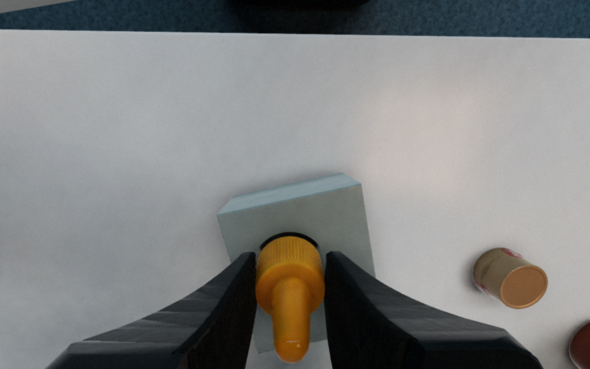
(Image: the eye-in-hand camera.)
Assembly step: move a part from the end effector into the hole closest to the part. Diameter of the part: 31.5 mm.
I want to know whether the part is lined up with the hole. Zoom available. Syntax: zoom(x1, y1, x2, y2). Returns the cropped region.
zoom(170, 129, 410, 369)
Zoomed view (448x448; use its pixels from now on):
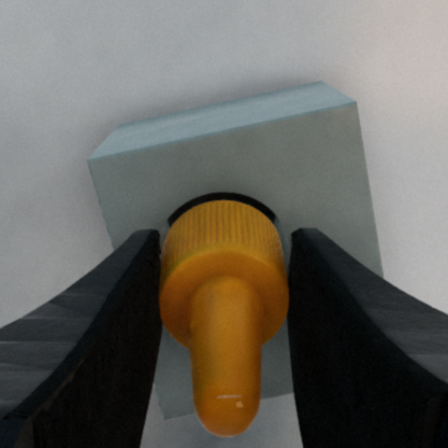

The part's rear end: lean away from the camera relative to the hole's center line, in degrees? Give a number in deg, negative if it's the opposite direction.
5.1
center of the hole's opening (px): (223, 255)
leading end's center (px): (222, 251)
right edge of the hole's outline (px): (289, 252)
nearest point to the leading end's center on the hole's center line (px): (223, 263)

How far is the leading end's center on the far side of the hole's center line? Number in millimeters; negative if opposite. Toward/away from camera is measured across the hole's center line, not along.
-3.6
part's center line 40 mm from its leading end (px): (226, 391)
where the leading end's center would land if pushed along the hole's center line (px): (222, 243)
